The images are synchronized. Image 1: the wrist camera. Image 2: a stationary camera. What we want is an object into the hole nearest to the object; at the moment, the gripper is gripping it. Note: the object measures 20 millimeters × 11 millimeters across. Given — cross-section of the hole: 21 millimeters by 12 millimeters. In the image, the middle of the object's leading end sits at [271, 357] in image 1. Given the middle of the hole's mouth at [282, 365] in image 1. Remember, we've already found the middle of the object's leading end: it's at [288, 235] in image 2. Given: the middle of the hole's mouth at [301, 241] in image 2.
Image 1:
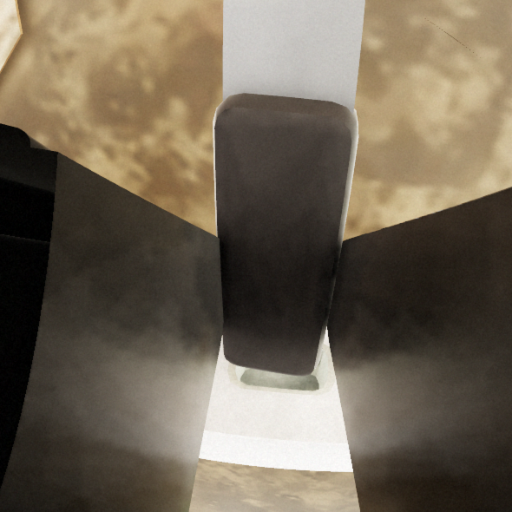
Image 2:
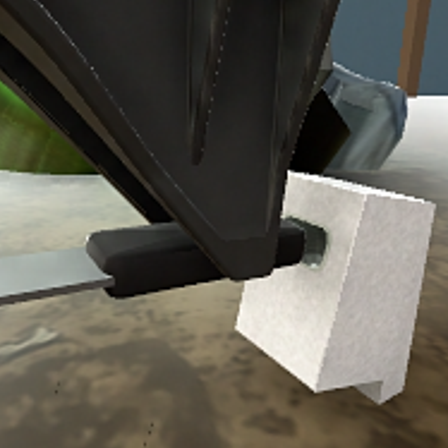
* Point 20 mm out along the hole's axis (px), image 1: [288, 321]
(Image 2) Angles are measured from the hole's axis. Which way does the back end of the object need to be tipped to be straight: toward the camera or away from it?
The back end needs to be tipped toward the camera.
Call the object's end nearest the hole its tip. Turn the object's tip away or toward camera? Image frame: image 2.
away
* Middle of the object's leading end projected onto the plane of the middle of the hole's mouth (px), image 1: [270, 371]
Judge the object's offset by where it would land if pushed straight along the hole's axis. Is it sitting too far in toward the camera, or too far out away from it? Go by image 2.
Too far in toward the camera
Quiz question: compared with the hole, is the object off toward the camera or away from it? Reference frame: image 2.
Toward it
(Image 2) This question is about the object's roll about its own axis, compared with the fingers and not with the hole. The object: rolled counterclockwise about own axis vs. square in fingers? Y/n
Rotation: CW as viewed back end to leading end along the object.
No
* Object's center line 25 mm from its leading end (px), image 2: [213, 247]
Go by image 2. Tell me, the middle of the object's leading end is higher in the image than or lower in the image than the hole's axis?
Higher
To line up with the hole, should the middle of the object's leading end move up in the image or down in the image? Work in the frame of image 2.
Down
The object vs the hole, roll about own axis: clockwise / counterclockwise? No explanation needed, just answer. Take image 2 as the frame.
Clockwise
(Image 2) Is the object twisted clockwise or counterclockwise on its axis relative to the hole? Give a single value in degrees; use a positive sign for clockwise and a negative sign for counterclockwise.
5
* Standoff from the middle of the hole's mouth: 8 mm
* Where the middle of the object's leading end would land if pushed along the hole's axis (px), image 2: [308, 237]
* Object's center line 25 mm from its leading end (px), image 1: [277, 270]
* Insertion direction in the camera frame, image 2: [0.82, 0.02, 0.57]
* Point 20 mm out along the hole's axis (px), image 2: [247, 237]
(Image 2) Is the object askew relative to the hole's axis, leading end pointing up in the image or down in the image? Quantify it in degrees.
10° up
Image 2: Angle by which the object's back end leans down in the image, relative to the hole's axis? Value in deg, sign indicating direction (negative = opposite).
10
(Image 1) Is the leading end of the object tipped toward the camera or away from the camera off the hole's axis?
Toward
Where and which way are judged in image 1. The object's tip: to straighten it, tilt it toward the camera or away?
Away, by 10°.
